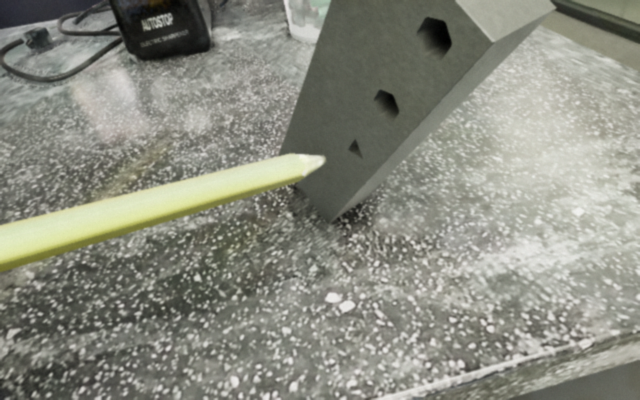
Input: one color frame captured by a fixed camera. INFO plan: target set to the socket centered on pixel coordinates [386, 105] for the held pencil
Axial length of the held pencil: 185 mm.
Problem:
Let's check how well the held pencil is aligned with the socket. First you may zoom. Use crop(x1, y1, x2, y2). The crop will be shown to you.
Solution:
crop(230, 40, 440, 250)
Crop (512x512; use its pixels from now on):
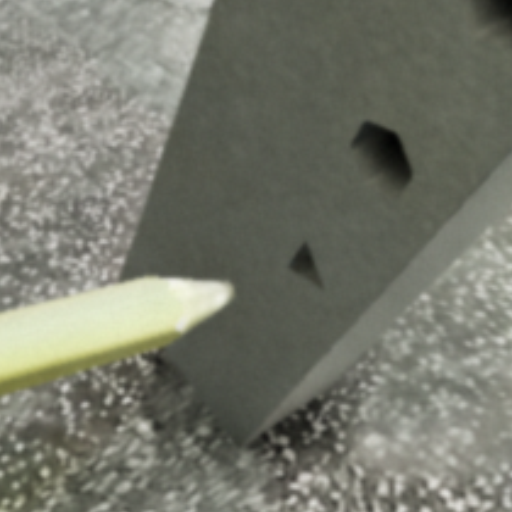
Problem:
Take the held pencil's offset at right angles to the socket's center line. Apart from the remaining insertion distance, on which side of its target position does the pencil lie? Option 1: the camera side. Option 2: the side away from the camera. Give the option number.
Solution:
2
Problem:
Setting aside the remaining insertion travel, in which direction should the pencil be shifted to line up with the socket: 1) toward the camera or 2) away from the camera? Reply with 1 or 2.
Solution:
1
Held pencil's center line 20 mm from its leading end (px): [93, 328]
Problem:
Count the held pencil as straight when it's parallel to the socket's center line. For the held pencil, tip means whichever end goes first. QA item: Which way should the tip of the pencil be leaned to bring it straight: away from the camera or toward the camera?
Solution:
The tip should be leaned 10° toward the camera.
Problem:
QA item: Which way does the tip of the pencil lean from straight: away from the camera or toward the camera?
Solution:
The tip leans 10° away from the camera.
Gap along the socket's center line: 22 mm
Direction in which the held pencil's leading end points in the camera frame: [0.77, -0.27, 0.58]
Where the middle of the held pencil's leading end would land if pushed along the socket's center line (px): [358, 216]
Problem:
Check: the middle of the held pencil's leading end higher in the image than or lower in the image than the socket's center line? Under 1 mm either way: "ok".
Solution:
Lower
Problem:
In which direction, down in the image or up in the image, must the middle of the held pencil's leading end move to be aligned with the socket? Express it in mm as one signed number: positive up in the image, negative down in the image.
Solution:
5
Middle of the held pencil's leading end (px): [230, 291]
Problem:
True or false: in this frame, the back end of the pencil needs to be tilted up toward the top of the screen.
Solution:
False
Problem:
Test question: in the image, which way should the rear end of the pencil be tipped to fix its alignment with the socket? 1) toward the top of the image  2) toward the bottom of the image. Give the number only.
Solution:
2
